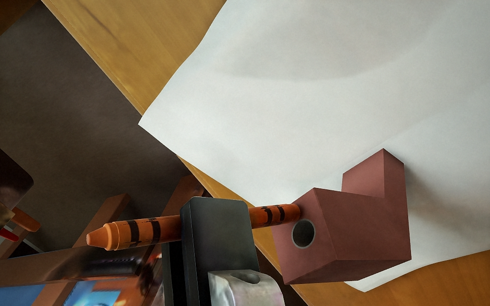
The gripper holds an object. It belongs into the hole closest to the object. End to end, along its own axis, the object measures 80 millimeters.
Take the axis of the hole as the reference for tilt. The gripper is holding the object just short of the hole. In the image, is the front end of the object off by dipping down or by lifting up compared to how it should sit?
up

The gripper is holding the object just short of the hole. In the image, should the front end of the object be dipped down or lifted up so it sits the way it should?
down

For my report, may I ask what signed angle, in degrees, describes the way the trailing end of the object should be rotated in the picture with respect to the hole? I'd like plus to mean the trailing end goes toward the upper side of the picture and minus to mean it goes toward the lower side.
+9°

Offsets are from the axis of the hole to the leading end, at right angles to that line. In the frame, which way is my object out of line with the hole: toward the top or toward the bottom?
top

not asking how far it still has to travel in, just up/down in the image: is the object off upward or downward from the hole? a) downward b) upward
b

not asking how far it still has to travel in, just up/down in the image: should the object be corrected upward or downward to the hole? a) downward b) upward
a

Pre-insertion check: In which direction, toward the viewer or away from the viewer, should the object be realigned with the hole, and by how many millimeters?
Toward the viewer, 5.2 mm

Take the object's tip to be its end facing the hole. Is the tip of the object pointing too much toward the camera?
No
